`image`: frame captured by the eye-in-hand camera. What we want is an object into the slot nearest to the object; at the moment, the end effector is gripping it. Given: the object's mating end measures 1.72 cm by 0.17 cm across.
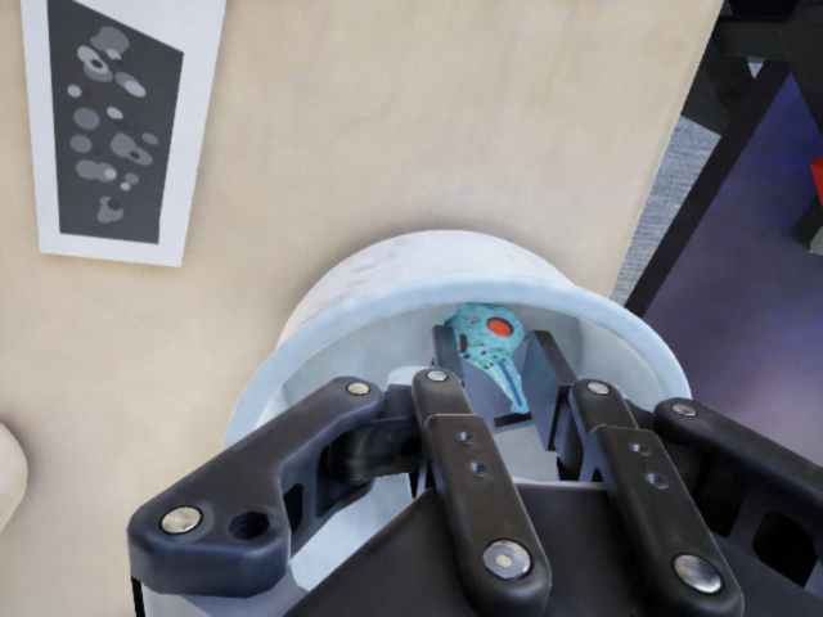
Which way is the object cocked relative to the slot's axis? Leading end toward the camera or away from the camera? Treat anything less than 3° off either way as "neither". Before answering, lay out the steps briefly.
Leading end at [526, 412]
50 mm back along its center line: [471, 315]
If it were straight, that would be at [486, 303]
The difference has a component of 5.4 px toward the camera
At about 1.71 px/mm, that's 5.4 / 1.71 = 3.2 mm
Its rear end leans asin(3.2 / 50) = 4° that way, so its leading end points away from the camera
=> away
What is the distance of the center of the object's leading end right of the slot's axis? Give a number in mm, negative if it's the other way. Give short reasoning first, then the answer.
Leading end at [526, 412], slot at [521, 416]
Gap along the axis ≈ 1.4 mm
Pushed straight in, it lands at [527, 414]
Its miss has a component of 6.4 px right
Scale that way ≈ 2.76 px/mm
Offset = 6.4 / 2.76 = 2.3 mm
=> 2.3
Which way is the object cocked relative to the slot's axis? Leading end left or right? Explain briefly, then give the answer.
Leading end at [526, 412]
50 mm back along its center line: [471, 315]
If it were straight, that would be at [486, 303]
The difference has a component of 18.7 px left
At about 3.2 px/mm, that's 18.7 / 3.2 = 5.8 mm
Its rear end leans asin(5.8 / 50) = 7° that way, so its leading end points right
=> right
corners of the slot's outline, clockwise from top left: [493, 418], [547, 405], [550, 414], [494, 428]
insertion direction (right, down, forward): [0.36, 0.79, 0.49]
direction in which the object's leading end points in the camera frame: [0.46, 0.71, 0.53]
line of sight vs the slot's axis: 45°
